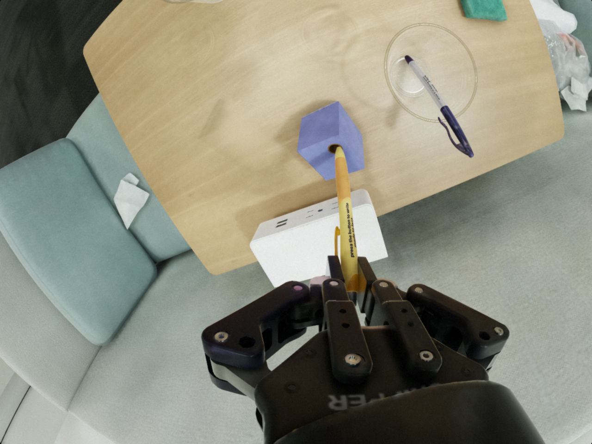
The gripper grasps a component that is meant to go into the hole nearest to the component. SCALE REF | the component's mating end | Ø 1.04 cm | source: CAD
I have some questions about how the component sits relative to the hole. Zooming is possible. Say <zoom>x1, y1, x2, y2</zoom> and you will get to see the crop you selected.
<zoom>290, 110, 390, 210</zoom>
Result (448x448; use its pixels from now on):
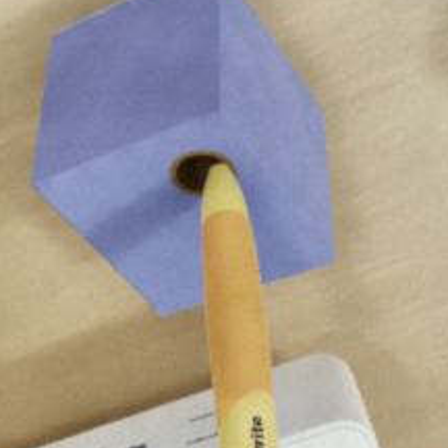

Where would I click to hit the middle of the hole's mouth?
[202, 173]

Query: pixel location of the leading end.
[219, 169]

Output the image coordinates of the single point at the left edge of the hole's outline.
[175, 173]

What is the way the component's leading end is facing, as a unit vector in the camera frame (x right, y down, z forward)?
[0.03, -0.86, 0.51]

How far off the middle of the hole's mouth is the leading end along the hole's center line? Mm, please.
2 mm

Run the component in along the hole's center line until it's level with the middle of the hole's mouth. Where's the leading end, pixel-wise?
[219, 164]

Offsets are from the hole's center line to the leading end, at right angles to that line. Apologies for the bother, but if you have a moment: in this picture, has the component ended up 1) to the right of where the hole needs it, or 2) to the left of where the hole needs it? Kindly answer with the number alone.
1

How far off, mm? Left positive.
-3 mm

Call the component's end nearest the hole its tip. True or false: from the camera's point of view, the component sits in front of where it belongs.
True

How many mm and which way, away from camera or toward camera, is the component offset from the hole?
3 mm toward the camera.

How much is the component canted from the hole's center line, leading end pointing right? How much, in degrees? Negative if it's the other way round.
-5

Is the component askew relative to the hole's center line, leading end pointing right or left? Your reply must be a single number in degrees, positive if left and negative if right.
5

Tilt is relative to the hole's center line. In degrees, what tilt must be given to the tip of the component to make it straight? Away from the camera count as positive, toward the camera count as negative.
-4°
